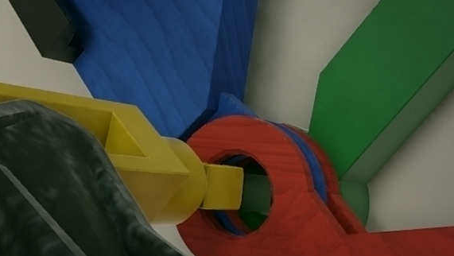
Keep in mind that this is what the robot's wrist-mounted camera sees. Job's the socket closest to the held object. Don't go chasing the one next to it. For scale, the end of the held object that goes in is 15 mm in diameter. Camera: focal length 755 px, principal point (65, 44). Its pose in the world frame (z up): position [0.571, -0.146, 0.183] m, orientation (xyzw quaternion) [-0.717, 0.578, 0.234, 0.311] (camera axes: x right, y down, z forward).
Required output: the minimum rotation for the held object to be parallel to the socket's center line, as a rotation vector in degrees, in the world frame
[0, 1, 0]

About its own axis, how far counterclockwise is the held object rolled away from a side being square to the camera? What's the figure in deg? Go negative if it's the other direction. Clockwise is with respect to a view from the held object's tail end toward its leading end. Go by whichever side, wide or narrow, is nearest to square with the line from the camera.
-5

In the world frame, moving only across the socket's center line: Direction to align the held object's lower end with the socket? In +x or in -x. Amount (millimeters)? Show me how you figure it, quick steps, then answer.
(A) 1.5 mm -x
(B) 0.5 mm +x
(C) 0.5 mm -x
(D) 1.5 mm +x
Move down in the image ≈ 1.9 mm, along [-0.98, -0.21, 0.00]
Move away from the camera ≈ -1.8 mm, along [-0.21, 0.98, 0.00]
x: 1.9 × -0.98 + -1.8 × -0.21 = -1.5 mm
Answer: A

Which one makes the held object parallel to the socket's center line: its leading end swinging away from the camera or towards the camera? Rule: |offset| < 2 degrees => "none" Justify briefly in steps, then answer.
If it were straight, the held object would be seen about 33° from end-on
It's seen about 33° from end-on
Its tail end leans 33 - 33 = 0°
Answer: none

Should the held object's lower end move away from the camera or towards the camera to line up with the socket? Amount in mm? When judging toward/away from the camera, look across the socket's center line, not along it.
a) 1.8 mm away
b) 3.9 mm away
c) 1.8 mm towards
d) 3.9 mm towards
c
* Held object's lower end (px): (219, 184)
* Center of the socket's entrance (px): (233, 194)
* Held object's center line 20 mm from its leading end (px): (165, 181)
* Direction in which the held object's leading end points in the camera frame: [0.70, 0.16, 0.70]
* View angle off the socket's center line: 32 degrees
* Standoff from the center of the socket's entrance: 3.1 mm
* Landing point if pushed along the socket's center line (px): (226, 185)
